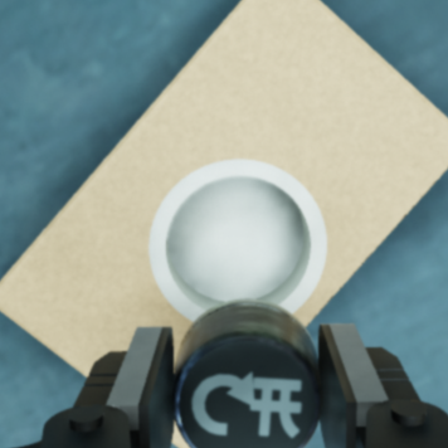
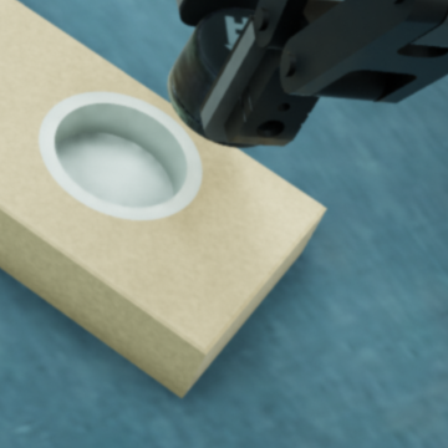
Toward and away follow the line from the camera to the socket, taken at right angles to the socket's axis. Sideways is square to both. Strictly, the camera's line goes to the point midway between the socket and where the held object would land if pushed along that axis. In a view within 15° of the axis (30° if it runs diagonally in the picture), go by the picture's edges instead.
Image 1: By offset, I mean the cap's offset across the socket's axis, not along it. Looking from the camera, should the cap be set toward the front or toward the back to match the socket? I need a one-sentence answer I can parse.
It should be set toward the front.
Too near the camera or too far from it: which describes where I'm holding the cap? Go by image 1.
Too far from it.
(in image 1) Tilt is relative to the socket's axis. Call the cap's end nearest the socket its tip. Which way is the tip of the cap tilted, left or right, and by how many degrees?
Right, 5 degrees
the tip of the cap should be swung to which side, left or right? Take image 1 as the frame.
left
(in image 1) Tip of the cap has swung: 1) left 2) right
2
